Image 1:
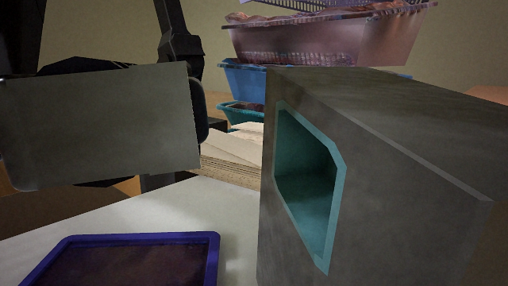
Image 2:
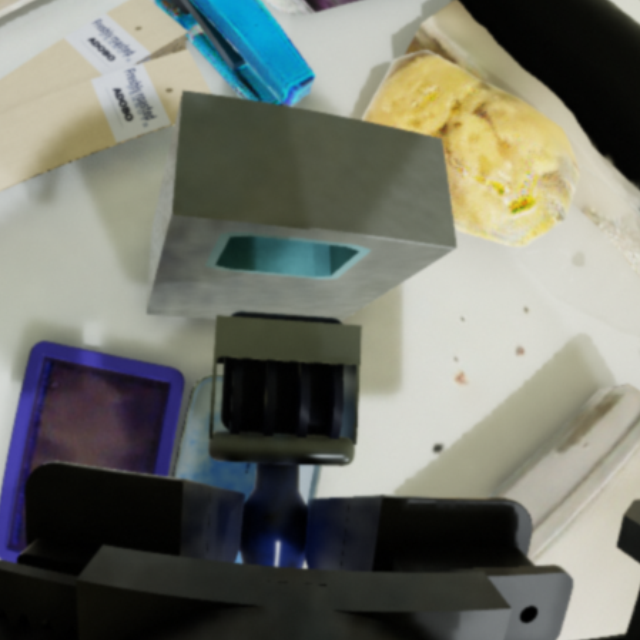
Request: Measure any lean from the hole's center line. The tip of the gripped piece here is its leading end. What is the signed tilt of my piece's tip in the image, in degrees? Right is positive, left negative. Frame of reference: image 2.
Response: 3°

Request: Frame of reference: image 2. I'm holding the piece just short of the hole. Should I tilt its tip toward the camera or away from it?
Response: Away from the camera.

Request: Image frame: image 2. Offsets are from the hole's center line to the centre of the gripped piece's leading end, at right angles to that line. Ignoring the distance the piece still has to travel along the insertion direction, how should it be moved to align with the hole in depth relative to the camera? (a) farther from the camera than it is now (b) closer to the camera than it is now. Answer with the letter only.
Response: a
